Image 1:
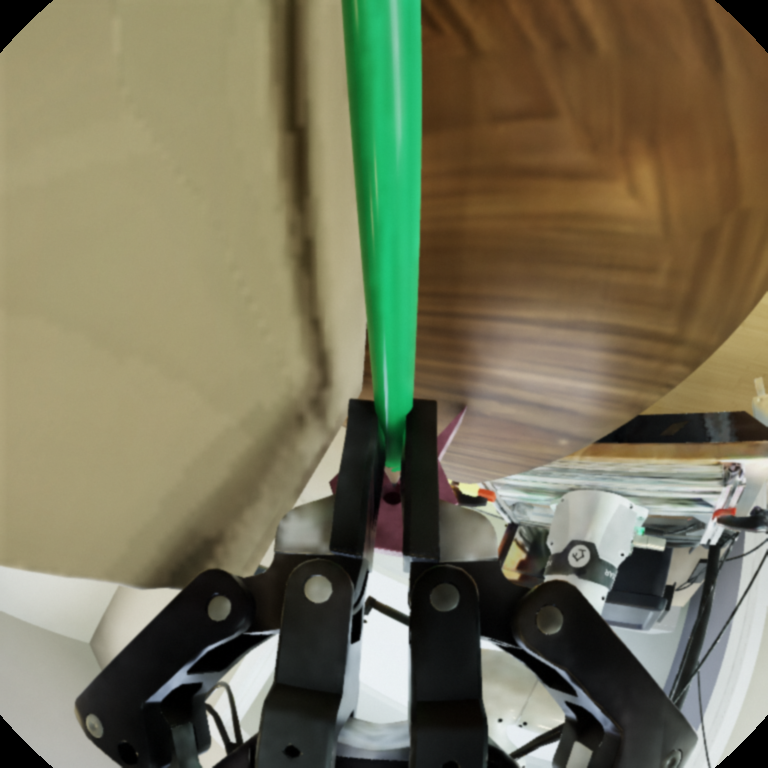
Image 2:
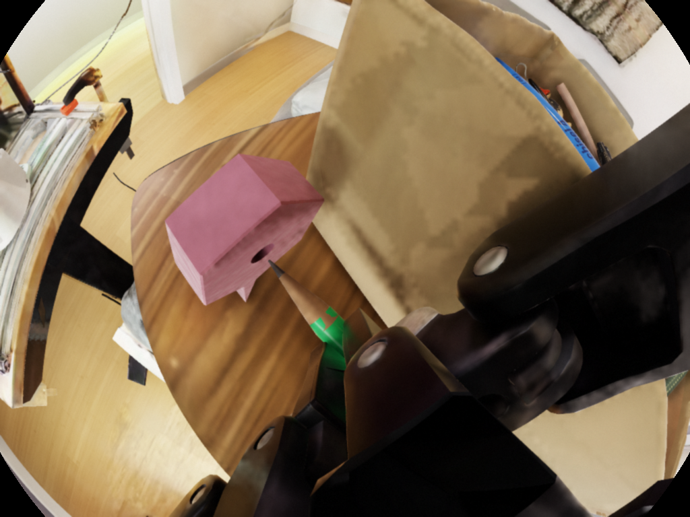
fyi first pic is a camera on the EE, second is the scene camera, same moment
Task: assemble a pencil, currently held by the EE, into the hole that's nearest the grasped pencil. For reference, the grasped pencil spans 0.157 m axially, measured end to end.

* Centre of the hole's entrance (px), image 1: (393, 493)
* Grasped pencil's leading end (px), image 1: (394, 486)
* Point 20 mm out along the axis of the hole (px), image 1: (393, 474)
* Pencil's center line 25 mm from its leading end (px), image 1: (393, 454)
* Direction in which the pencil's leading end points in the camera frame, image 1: [0.03, 0.63, 0.78]
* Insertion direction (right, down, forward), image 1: [0.02, 0.56, 0.83]
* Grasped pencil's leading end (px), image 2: (268, 259)
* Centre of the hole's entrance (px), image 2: (262, 253)
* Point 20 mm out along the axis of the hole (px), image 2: (309, 308)
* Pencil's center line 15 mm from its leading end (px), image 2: (303, 298)
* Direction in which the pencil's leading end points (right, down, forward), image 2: [-0.68, -0.73, -0.02]
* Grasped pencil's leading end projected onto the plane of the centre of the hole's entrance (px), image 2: (264, 254)
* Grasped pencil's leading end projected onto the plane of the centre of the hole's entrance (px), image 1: (394, 488)
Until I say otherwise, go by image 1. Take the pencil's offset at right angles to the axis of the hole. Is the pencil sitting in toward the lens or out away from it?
out
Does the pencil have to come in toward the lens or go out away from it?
in
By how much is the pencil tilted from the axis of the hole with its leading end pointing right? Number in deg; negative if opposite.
+1
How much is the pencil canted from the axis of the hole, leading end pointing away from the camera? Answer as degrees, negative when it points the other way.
-5
